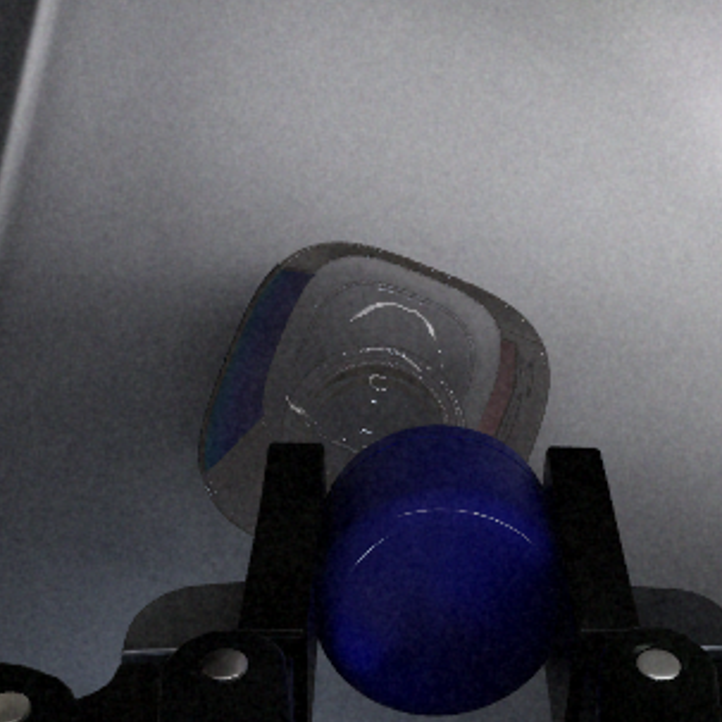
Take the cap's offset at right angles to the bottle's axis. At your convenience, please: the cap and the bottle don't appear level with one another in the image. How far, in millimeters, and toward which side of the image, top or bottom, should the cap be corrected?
Toward the top, 6.5 mm
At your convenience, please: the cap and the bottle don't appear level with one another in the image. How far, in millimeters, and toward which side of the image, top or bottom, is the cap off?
Toward the bottom, 6.5 mm
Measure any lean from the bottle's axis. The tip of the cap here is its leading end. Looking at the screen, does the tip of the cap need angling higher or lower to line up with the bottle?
Lower
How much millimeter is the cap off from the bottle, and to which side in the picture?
9.1 mm to the right
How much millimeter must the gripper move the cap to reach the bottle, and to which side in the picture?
9.1 mm to the left
